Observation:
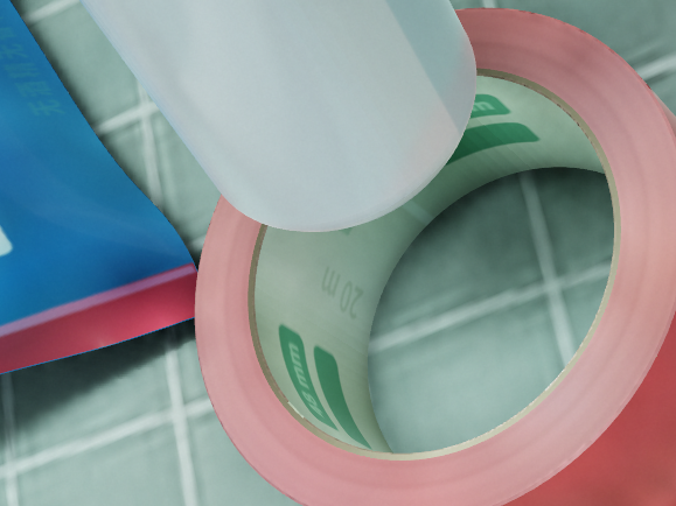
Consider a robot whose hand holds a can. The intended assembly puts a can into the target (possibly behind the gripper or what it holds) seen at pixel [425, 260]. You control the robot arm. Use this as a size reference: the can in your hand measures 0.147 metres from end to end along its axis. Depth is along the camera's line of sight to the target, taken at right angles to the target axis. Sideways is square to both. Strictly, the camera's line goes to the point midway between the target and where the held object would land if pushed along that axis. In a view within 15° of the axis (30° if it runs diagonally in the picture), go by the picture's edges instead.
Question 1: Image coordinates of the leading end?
(354, 133)
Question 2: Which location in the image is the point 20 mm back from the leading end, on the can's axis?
(311, 64)
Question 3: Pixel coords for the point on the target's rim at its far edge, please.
(301, 161)
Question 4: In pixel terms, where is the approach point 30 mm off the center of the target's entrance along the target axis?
(348, 202)
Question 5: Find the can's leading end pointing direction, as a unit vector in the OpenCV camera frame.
[0.40, 0.48, 0.78]
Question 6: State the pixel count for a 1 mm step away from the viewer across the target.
4.5
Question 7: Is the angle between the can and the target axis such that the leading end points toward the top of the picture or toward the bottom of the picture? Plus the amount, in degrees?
13° down
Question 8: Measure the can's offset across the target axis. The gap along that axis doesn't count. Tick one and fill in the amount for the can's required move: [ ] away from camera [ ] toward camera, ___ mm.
Toward camera, 16 mm
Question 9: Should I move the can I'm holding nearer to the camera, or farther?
I should move it nearer.
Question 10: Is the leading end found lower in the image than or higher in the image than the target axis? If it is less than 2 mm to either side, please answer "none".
Higher
